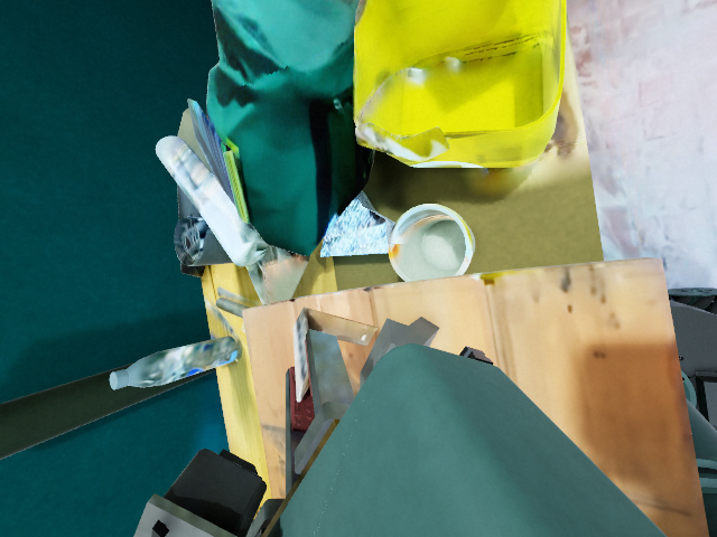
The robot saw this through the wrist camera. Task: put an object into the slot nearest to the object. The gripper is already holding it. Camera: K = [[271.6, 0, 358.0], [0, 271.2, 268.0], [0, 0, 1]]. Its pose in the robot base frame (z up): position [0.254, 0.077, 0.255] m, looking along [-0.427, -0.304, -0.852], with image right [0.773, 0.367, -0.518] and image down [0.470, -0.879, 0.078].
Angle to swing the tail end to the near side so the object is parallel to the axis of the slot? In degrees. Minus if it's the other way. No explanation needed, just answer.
-17
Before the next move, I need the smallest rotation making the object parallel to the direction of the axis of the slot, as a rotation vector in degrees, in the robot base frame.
[3, -16, 5]
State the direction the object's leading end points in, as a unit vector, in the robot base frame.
[0.65, -0.10, -0.76]
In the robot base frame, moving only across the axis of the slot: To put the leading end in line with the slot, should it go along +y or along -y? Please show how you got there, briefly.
Move toward the bottom of the picture ≈ 9.1 mm, along [0.29, -0.85, 0.44]
Move to the far side ≈ -4.5 mm, along [-0.47, -0.52, -0.71]
y: 9.1 × -0.85 + -4.5 × -0.52 = -5.4 mm
Answer: -y
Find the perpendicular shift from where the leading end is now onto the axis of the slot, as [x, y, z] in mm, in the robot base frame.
[4.7, -5.4, 7.2]
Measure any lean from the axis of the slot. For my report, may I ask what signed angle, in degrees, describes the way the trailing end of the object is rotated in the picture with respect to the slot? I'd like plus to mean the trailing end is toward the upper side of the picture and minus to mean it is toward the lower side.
-3°
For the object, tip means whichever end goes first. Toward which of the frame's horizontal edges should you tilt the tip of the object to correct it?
Toward the bottom edge
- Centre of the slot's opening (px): (381,352)
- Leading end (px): (372,336)
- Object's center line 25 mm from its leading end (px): (344,329)
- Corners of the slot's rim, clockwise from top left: (386,340), (386,343), (376,363), (376,360)
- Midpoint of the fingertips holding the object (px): (310,356)
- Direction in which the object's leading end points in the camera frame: [0.85, 0.33, 0.40]
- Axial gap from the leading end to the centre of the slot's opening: 9.6 mm
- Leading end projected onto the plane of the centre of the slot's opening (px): (383,340)
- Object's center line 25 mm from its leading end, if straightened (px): (343,326)
